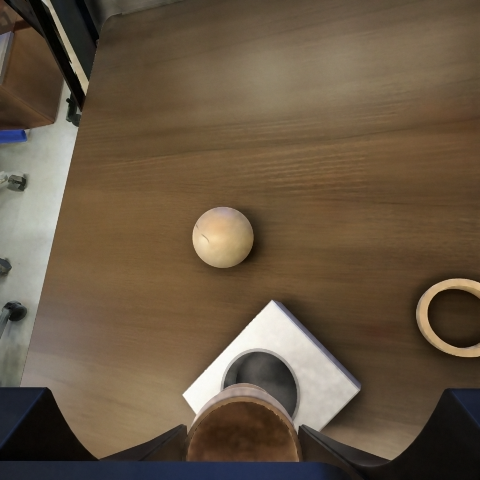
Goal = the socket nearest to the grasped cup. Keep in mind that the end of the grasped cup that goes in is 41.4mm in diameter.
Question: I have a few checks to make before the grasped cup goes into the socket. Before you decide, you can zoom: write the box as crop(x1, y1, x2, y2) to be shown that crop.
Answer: crop(100, 260, 320, 480)
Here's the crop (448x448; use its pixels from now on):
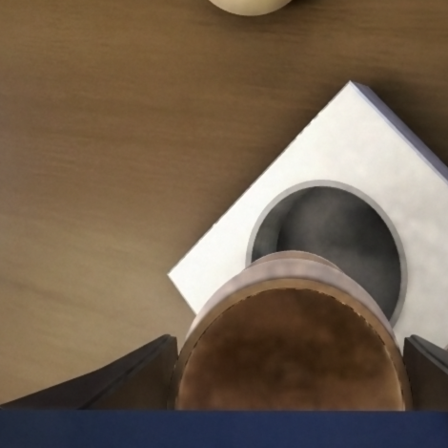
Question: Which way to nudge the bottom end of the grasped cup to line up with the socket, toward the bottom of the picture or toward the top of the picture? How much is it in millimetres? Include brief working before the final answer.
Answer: Leading end at (291, 333), socket at (323, 268)
Gap along the axis ≈ 11.3 mm
Pushed straight in, it lands at (305, 323)
Its miss has a component of 56.8 px toward the bottom of the picture
Scale that way ≈ 3.88 px/mm
Offset = 56.8 / 3.88 = 14.6 mm
Answer: Up, 14.6 mm
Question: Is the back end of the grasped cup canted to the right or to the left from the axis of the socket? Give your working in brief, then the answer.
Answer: Leading end at (291, 333)
50 mm back along its center line: (290, 399)
If it were straight, that would be at (208, 394)
The difference has a component of 76.9 px to the right
At about 4.69 px/mm, that's 76.9 / 4.69 = 16.4 mm
Its back end leans asin(16.4 / 50) = 19° that way, so its leading end points to the left
Answer: Right
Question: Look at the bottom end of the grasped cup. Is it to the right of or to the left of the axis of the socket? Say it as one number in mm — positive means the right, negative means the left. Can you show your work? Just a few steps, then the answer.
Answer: Leading end at (291, 333), socket at (323, 268)
Gap along the axis ≈ 11.3 mm
Pushed straight in, it lands at (305, 323)
Its miss has a component of 18.8 px to the left
Scale that way ≈ 3.39 px/mm
Offset = 18.8 / 3.39 = 5.5 mm
Answer: -5.5
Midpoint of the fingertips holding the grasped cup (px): (285, 352)
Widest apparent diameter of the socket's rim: 171 px
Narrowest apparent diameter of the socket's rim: 148 px
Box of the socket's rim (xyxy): [250, 186, 401, 355]
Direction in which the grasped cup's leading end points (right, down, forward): [0.01, 0.26, 0.97]
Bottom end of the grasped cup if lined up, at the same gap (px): (310, 275)
